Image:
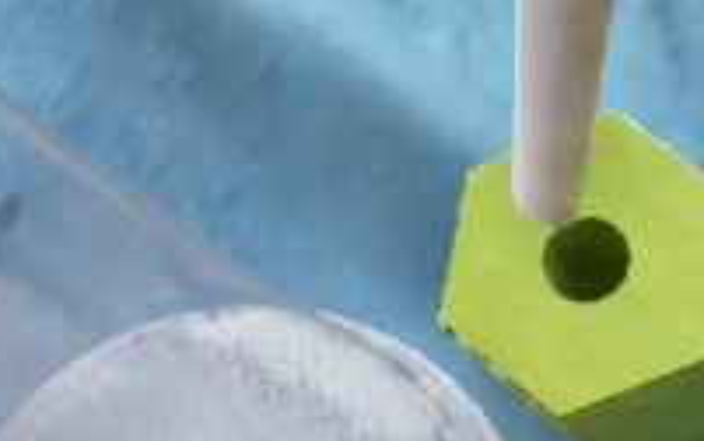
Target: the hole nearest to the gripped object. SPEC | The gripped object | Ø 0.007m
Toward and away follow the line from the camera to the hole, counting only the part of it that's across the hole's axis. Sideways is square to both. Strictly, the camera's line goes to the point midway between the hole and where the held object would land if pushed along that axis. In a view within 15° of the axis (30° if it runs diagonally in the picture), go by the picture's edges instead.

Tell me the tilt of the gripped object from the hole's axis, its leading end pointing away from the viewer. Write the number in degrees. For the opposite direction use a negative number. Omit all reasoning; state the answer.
6
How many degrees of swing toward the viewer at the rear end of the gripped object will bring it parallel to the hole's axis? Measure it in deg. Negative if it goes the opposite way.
-6
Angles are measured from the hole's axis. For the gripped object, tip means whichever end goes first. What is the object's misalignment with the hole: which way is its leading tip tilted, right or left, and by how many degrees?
Left, 11 degrees
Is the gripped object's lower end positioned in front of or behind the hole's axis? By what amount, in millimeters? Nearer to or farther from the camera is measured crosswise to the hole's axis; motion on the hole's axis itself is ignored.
behind, 4.2 mm
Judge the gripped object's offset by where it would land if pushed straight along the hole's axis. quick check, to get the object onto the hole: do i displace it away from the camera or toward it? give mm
toward the camera, 4.2 mm
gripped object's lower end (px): [548, 194]
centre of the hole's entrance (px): [585, 259]
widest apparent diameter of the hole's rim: 91 px
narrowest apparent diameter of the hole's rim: 84 px
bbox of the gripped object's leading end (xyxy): [513, 160, 584, 227]
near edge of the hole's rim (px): [607, 297]
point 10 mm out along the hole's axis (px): [569, 231]
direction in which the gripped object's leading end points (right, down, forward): [0.02, 0.21, 0.98]
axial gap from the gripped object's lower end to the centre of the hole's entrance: 10.4 mm
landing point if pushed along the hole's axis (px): [567, 226]
